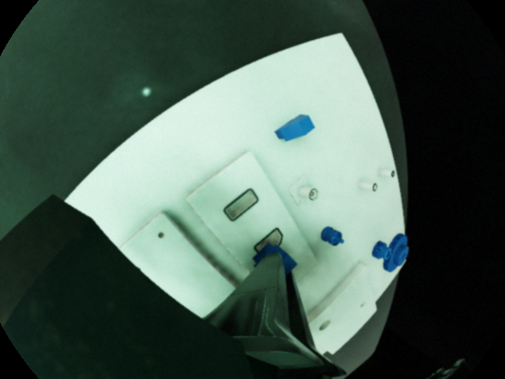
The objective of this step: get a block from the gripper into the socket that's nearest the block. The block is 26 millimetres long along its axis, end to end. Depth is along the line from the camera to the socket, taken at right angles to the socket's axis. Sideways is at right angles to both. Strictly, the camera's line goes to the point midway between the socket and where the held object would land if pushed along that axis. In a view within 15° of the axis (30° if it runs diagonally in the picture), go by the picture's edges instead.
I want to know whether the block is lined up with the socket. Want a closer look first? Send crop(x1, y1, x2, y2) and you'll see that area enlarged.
crop(220, 210, 320, 310)
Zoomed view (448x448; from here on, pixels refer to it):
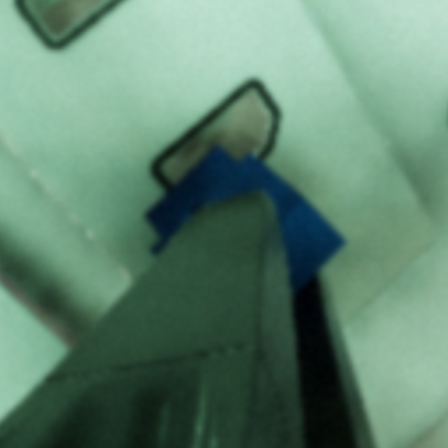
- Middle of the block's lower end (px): (194,193)
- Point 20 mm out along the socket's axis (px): (285,203)
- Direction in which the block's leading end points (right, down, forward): [-0.36, -0.16, 0.92]
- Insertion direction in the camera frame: [-0.37, -0.16, 0.91]
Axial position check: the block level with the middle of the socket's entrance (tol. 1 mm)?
Yes
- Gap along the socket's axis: 0 mm
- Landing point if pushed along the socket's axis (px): (193,192)
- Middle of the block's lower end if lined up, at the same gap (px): (223,149)
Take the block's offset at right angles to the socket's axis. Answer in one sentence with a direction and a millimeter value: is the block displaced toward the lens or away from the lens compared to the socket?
It is displaced 2 mm away from the lens.
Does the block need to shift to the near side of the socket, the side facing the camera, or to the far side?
near
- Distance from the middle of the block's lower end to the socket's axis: 9 mm
